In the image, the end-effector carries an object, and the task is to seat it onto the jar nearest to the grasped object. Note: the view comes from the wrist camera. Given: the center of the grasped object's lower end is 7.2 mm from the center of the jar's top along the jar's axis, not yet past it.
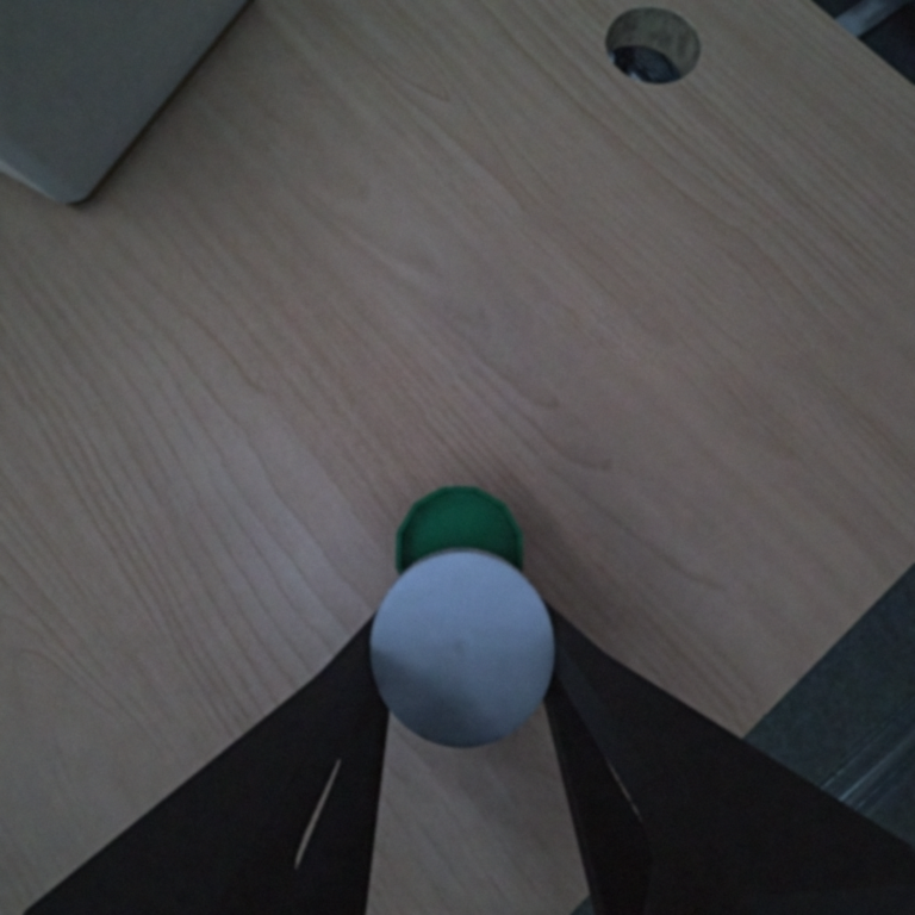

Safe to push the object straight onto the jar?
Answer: Not yet. Move the object 19.4 mm up in the image. Then slide it straight on.
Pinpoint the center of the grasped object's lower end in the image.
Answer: (462, 634)
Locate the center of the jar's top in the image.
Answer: (459, 550)
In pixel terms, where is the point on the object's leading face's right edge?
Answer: (546, 634)
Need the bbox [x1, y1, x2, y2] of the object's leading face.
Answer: [377, 548, 546, 727]
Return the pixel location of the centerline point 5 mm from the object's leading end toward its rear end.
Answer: (462, 641)
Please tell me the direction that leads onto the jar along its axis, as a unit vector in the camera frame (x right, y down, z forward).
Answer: [-0.01, 0.16, 0.99]
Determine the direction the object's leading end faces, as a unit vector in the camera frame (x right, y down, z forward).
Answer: [0.00, 0.16, 0.99]
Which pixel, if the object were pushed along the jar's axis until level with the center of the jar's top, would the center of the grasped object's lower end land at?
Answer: (461, 626)
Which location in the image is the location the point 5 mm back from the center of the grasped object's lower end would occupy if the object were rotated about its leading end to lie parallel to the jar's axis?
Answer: (462, 641)
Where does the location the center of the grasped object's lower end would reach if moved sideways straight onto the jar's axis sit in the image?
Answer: (459, 552)
